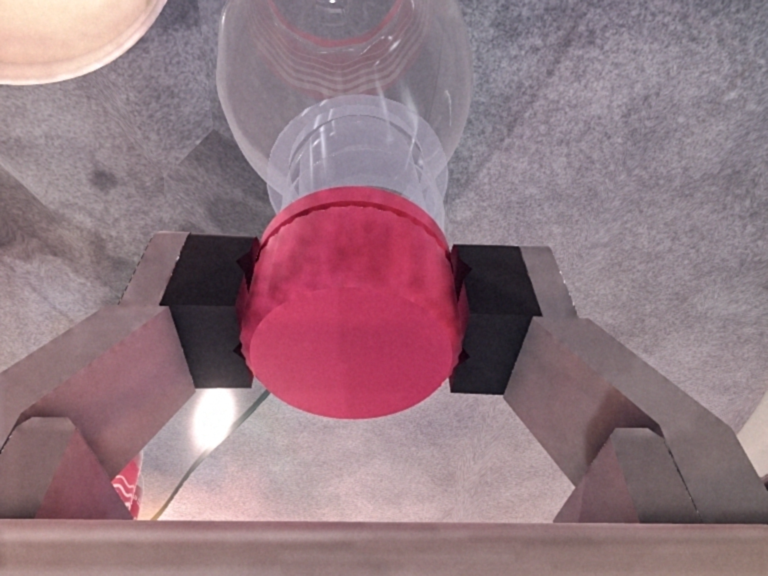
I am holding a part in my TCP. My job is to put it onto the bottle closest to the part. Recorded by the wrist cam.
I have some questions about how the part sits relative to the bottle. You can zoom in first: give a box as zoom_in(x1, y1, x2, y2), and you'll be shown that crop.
zoom_in(180, 90, 520, 430)
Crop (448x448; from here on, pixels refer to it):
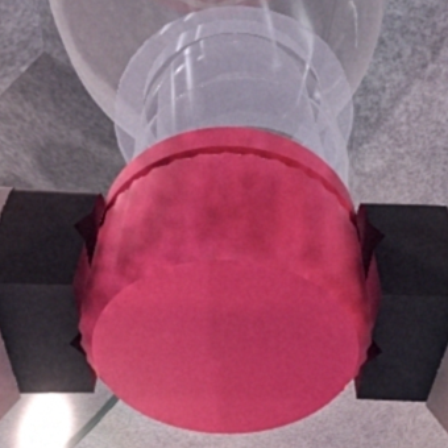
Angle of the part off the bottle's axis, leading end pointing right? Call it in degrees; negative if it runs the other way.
4
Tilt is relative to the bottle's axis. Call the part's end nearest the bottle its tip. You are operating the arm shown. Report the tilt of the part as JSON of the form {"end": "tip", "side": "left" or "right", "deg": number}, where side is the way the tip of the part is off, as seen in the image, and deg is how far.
{"end": "tip", "side": "right", "deg": 4}
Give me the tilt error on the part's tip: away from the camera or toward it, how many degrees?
Away from the camera, 2°
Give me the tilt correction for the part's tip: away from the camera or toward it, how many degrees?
Toward the camera, 2°
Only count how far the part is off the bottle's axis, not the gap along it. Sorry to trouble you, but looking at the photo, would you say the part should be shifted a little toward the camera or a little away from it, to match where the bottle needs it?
toward
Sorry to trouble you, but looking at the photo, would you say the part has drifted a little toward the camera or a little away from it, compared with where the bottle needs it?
away
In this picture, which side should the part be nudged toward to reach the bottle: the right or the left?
It should be nudged toward the right.
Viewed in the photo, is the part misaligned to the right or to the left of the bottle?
Left
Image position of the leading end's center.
[230, 236]
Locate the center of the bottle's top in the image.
[244, 203]
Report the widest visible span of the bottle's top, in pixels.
212 px
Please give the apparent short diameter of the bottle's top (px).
166 px
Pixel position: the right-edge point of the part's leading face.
[356, 230]
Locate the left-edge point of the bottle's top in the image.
[137, 213]
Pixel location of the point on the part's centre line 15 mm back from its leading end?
[227, 327]
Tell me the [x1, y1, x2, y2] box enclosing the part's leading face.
[102, 127, 356, 322]
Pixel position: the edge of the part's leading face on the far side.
[239, 322]
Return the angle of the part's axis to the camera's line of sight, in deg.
40°
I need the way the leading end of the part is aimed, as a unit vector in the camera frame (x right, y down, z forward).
[-0.02, -0.67, 0.74]
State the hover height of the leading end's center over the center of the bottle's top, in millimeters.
1.4 mm
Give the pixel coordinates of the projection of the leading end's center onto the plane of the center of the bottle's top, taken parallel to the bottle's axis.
[230, 229]
